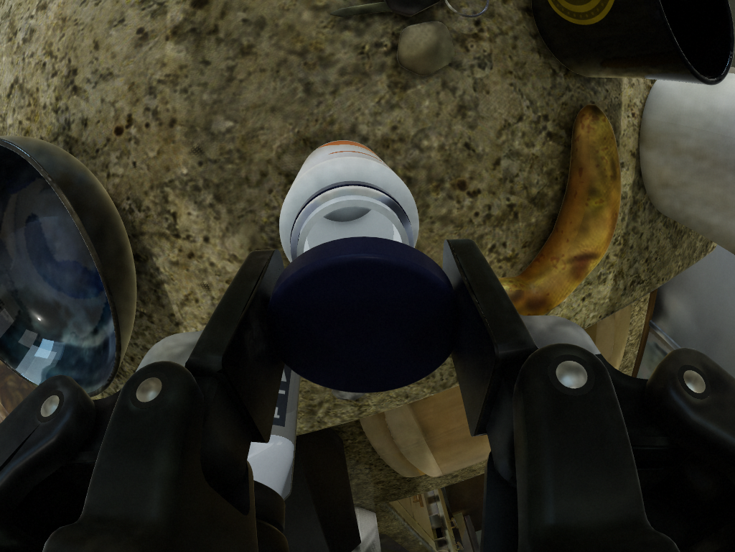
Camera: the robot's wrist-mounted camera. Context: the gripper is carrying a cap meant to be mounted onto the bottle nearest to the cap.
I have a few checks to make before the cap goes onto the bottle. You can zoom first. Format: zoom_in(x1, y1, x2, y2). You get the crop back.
zoom_in(250, 130, 570, 450)
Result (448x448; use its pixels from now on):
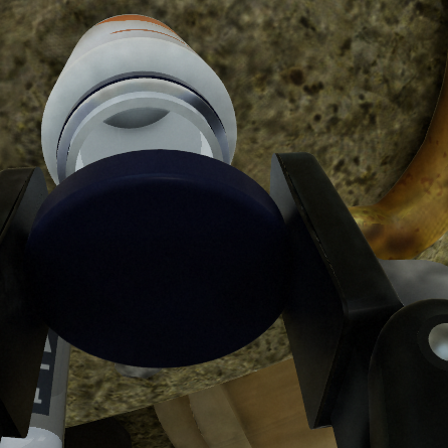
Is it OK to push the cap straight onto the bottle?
No. Swing the cap's tail end 7° right and 8° to the near side, pivoting on its leading end. Then guide it straight on.
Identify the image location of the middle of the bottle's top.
[145, 174]
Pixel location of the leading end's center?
[159, 262]
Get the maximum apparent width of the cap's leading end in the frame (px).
257 px
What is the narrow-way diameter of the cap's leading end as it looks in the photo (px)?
191 px
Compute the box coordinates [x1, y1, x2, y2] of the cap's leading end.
[31, 148, 288, 340]
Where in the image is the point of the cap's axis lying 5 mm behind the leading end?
[159, 286]
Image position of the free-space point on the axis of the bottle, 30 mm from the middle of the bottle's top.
[158, 256]
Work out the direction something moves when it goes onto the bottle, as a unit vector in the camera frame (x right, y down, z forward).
[-0.10, -0.46, 0.88]
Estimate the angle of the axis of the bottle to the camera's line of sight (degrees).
24°
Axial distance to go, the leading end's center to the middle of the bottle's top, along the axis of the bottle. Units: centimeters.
3.16 cm
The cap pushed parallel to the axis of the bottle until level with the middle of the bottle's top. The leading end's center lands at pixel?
[145, 174]
